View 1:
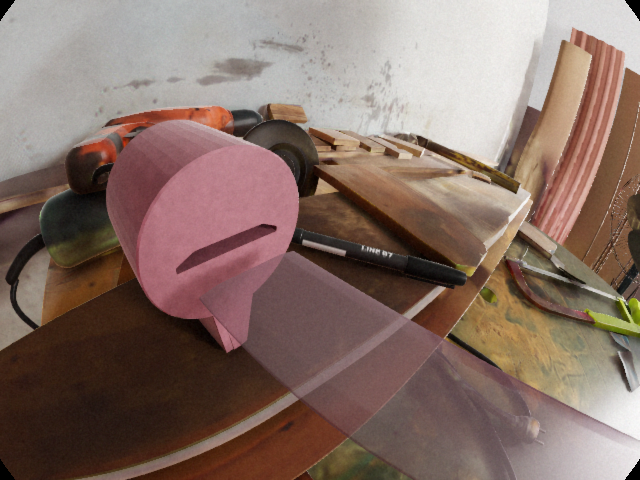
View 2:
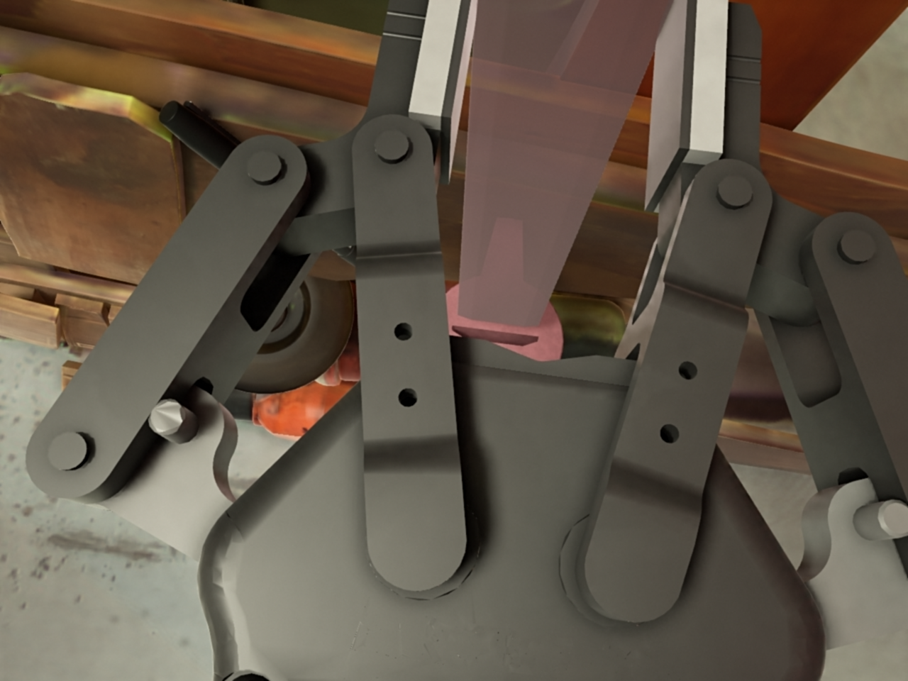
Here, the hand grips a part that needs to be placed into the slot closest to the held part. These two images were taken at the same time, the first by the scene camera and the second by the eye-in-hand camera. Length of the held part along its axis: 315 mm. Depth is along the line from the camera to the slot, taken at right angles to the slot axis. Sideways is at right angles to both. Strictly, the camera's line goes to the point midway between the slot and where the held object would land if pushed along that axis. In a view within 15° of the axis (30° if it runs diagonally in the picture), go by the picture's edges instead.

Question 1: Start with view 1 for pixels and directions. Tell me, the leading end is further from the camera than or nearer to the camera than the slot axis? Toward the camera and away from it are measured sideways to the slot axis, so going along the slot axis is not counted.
Further

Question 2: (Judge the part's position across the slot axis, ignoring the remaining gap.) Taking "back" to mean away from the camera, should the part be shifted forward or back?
forward

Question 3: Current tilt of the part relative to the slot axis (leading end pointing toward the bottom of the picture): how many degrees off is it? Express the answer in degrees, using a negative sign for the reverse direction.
2

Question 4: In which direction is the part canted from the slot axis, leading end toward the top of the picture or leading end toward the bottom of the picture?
Down

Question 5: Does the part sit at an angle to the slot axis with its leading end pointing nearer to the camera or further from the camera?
Further

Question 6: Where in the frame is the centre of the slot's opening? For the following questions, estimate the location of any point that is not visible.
(230, 243)

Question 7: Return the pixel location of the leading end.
(251, 271)

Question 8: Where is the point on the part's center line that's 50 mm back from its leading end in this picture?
(403, 378)

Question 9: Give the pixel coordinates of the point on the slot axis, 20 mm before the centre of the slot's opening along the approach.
(273, 279)

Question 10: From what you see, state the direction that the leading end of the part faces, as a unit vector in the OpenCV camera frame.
[-0.75, -0.40, 0.53]

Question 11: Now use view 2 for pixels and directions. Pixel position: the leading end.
(497, 320)

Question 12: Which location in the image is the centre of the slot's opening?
(494, 336)

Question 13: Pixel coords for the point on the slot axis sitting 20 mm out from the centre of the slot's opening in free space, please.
(497, 320)

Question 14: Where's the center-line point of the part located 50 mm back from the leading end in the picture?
(506, 285)

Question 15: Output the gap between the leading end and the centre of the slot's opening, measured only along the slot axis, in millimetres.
11 mm

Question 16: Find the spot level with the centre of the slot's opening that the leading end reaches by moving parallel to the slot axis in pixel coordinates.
(496, 329)

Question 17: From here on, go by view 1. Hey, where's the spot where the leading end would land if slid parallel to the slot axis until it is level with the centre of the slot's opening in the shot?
(230, 252)

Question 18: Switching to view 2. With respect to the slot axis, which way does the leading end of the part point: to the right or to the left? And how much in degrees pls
Left, 1 degree

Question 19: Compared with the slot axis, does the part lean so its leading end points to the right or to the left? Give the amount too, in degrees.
Left, 1 degree
